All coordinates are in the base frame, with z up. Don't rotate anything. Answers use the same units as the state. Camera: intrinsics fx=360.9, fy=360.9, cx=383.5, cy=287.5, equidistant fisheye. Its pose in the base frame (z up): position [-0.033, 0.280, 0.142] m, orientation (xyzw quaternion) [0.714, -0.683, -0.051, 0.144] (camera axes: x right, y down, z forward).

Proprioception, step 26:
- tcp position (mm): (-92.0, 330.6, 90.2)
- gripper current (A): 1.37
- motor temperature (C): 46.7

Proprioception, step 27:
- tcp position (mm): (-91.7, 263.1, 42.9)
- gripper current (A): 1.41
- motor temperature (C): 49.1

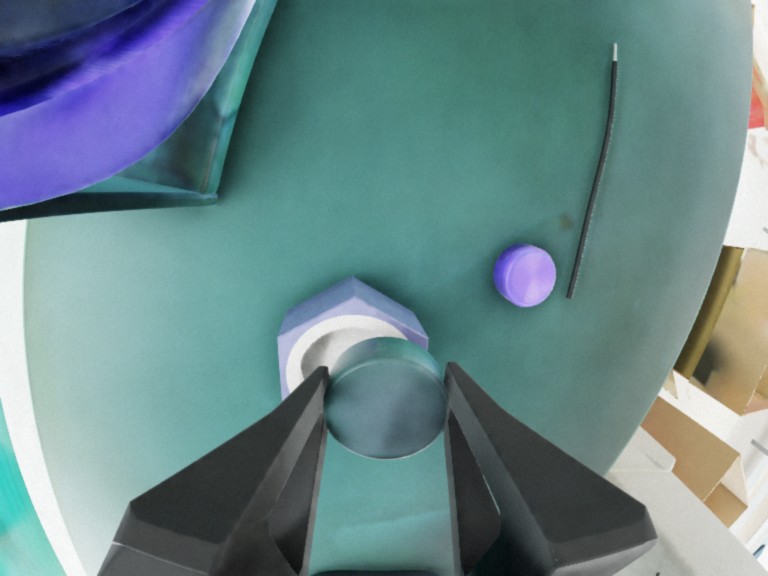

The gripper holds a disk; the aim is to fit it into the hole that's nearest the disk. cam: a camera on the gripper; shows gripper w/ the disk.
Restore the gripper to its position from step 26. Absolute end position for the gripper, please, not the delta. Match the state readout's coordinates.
(-92.0, 330.6, 90.2)
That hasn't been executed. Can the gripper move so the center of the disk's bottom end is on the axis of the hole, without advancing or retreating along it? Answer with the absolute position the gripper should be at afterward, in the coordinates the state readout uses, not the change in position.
(-94.2, 273.4, 42.9)
